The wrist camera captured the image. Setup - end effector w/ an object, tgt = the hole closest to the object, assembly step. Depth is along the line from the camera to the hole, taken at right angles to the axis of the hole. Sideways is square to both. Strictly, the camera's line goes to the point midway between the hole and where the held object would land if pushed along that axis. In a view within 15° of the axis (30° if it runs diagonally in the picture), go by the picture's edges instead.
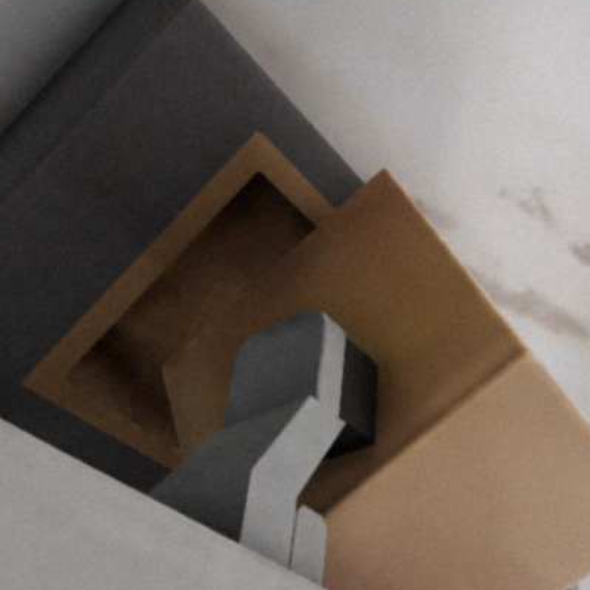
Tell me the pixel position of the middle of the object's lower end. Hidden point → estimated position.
(359, 354)

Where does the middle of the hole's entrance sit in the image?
(260, 356)

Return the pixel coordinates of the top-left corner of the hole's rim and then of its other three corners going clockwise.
(259, 170), (428, 337), (262, 498), (57, 379)

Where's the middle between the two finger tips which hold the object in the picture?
(435, 446)

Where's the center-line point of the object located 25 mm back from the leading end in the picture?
(396, 425)

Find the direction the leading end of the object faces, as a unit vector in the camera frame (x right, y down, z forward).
[-0.36, -0.63, 0.69]

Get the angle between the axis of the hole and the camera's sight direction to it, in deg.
34°

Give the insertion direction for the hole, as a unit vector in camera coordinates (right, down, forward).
[-0.43, -0.56, 0.71]

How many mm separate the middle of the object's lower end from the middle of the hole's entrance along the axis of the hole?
20.9 mm

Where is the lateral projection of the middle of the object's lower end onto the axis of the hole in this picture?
(286, 403)

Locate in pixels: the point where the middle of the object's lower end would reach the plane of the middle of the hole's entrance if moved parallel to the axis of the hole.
(327, 311)

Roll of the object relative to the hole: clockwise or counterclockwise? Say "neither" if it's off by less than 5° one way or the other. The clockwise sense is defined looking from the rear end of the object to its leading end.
neither

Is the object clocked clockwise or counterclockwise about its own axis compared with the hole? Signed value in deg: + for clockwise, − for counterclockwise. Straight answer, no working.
1

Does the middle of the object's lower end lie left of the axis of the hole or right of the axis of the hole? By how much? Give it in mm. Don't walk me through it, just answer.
Right, 19.2 mm

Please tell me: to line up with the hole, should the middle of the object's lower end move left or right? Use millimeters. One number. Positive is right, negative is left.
-19.2

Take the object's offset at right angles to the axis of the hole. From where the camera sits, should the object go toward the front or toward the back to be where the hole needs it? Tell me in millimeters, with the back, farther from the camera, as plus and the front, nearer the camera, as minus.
+1.0 mm

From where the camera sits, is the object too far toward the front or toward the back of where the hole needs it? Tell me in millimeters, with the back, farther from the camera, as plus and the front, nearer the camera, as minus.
-1.0 mm

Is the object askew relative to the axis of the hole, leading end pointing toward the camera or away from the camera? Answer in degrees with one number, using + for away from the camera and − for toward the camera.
-2

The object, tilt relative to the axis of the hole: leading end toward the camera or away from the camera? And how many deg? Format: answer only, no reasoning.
Toward, 2°

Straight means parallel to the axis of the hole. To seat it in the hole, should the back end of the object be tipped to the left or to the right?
right

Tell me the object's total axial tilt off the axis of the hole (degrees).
6°
